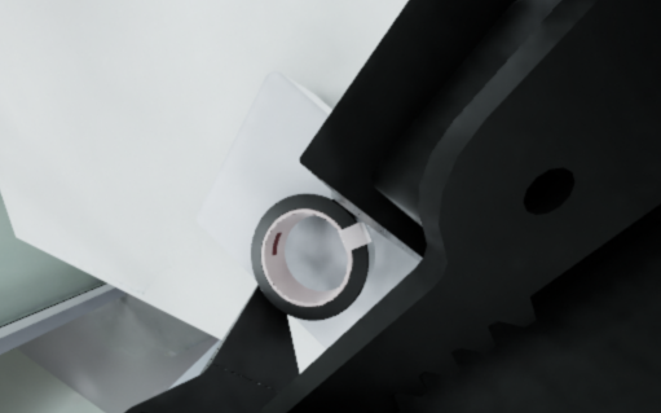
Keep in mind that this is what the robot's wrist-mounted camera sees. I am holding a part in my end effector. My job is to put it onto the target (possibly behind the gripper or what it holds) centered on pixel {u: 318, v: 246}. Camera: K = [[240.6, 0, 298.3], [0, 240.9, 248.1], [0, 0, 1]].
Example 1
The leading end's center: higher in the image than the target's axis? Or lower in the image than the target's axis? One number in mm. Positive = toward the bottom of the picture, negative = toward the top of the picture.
-1.8
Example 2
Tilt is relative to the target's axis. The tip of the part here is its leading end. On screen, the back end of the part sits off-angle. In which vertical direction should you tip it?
Down
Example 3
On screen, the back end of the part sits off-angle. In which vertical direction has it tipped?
Up
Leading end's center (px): [318, 253]
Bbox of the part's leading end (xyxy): [272, 198, 375, 306]
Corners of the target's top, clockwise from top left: [268, 66], [519, 288], [355, 379], [192, 220]
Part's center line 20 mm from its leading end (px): [302, 258]
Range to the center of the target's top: 13.5 cm
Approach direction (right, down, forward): [0.39, -0.32, 0.86]
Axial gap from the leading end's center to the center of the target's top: 14.4 mm
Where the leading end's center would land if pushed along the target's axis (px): [327, 244]
